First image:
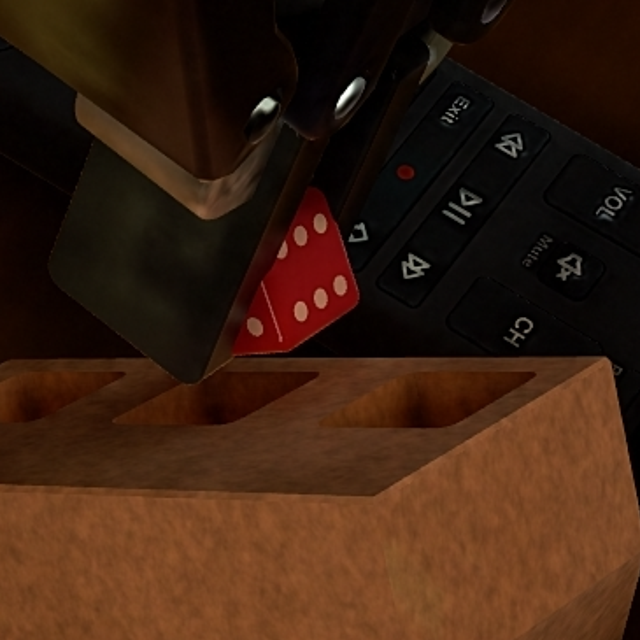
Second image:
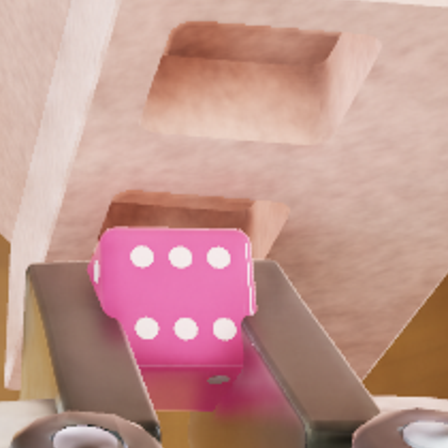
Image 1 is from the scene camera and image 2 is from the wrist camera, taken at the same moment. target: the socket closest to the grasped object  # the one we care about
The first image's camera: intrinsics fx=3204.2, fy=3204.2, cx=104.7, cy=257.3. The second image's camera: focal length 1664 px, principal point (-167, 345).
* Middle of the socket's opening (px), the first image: (216, 397)
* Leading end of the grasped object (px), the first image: (280, 333)
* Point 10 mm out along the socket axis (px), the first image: (196, 308)
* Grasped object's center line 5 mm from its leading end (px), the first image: (265, 290)
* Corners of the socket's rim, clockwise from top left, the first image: (104, 423), (204, 371), (328, 371), (228, 425)
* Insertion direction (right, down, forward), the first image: [0.22, 0.96, 0.20]
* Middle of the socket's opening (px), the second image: (186, 237)
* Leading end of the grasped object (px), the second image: (160, 252)
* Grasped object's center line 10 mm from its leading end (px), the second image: (168, 350)
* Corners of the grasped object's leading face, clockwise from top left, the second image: (101, 220), (252, 222), (215, 282), (75, 280)
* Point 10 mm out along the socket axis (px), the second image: (186, 327)
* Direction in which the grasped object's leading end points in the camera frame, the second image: [0.00, -0.94, 0.35]
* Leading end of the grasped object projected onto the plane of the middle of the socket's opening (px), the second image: (161, 199)
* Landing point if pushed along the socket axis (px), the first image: (291, 385)
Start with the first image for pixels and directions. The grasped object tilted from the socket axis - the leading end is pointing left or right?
Right
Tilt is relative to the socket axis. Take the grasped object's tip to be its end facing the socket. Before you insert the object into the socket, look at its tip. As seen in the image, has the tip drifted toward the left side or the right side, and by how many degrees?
The right side, 6 degrees
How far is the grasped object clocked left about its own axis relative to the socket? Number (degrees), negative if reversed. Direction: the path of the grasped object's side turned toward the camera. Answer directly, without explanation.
+1
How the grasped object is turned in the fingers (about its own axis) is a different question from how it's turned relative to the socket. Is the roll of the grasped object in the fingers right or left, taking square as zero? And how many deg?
2 degrees left
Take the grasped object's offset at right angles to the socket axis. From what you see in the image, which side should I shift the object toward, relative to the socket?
The left
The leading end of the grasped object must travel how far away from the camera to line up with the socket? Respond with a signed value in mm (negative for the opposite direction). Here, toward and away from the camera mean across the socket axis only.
+1.8
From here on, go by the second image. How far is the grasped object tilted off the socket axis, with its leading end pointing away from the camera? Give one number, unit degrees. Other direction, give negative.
-4
